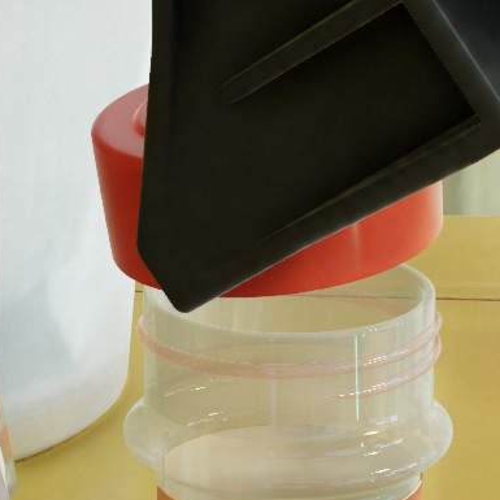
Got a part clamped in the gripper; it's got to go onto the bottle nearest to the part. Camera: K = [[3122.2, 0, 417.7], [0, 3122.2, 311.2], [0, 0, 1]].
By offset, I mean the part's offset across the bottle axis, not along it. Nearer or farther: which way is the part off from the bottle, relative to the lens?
Farther
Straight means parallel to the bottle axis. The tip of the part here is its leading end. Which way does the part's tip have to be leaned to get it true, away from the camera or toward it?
Toward
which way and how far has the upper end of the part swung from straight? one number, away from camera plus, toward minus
-3°
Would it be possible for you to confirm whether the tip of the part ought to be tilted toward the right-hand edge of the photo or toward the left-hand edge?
It ought to be tilted toward the left-hand edge.
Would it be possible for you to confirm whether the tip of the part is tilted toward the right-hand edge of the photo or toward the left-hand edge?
It is tilted toward the right-hand edge.
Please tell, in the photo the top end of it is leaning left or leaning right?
left
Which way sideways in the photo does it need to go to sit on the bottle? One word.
right
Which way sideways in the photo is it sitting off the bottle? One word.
left
